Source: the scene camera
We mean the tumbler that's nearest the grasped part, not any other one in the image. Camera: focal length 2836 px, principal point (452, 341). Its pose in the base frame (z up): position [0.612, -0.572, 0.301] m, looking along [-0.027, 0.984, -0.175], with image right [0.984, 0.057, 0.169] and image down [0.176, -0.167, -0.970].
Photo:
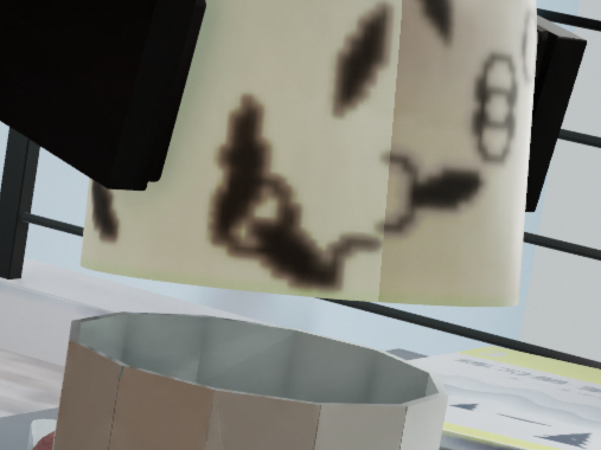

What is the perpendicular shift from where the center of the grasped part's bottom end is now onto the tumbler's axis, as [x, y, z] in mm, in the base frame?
[-4.6, 2.6, 0.0]

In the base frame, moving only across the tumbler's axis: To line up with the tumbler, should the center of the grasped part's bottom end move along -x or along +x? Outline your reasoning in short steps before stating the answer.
Move right ≈ -4.4 mm, along [1.00, 0.09, 0.00]
Move to the far side ≈ 3.0 mm, along [-0.09, 1.00, 0.00]
x: -4.4 × 1.0 + 3.0 × -0.09 = -4.7 mm
So: -x

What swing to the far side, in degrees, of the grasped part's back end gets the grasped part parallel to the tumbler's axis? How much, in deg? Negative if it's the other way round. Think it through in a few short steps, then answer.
If it were straight, the grasped part would be seen about 81° from end-on
It's seen about 87° from end-on
Its back end leans 87 - 81 = 6° to the far side, so its leading end points to the near side
So: -6

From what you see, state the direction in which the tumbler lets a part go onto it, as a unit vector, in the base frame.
[0.00, 0.00, -1.00]

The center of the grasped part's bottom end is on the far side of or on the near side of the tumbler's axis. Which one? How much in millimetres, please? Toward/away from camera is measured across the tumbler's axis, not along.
near side, 3.0 mm

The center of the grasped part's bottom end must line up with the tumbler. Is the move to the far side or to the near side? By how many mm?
far side, 3.0 mm

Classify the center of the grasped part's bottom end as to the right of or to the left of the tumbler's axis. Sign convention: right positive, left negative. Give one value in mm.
+4.4

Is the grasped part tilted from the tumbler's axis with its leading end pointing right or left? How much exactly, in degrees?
right, 4°

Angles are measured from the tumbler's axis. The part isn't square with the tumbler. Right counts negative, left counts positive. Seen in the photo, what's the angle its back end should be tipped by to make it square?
-4°

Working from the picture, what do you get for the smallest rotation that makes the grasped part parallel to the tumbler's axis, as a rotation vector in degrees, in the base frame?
[6, 5, 0]

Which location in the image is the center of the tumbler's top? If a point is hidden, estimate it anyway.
(258, 357)

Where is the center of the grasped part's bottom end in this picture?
(300, 284)

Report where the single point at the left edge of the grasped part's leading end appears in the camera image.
(80, 264)

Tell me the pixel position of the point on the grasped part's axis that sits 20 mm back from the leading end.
(312, 150)

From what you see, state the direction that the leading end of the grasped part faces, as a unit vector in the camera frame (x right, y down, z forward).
[-0.09, 0.99, 0.07]

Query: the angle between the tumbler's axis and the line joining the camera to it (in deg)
79°

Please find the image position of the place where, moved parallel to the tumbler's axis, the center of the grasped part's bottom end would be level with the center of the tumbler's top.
(286, 365)

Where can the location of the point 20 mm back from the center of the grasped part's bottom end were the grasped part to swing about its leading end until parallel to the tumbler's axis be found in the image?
(321, 152)

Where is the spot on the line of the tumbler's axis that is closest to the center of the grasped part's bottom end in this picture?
(271, 276)
